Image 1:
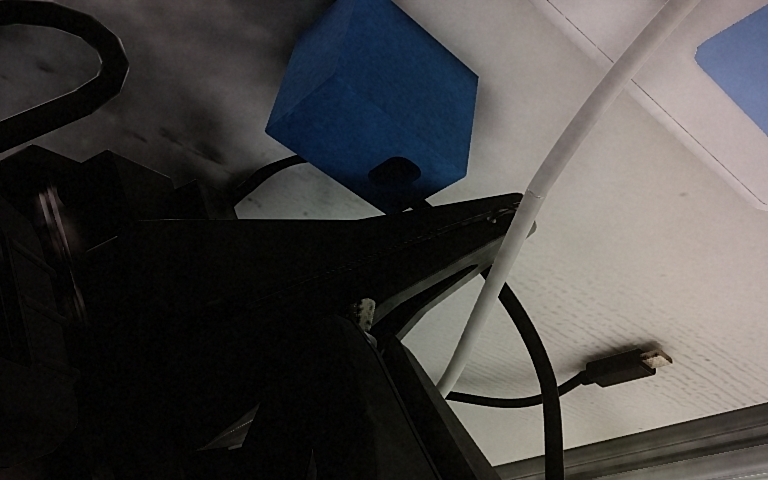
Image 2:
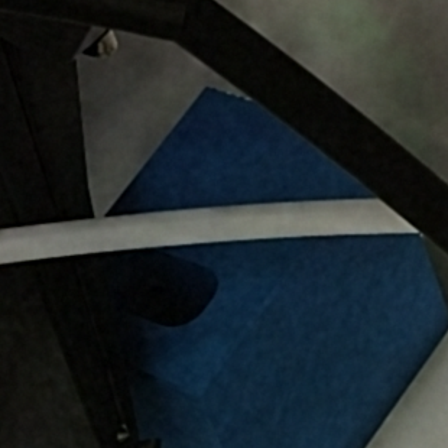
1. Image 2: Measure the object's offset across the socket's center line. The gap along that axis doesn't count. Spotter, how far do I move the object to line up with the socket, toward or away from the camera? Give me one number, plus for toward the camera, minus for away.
+0.9 mm
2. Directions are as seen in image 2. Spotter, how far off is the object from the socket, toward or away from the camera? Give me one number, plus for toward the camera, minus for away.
-0.9 mm
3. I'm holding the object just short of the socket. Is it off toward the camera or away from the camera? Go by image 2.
It's off away from the camera.
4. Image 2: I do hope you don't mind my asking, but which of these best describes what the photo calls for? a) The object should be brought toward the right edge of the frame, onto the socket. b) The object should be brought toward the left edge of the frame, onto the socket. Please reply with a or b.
b
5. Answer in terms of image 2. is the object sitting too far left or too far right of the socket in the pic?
too far right
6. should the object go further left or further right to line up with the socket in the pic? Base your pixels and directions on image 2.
further left
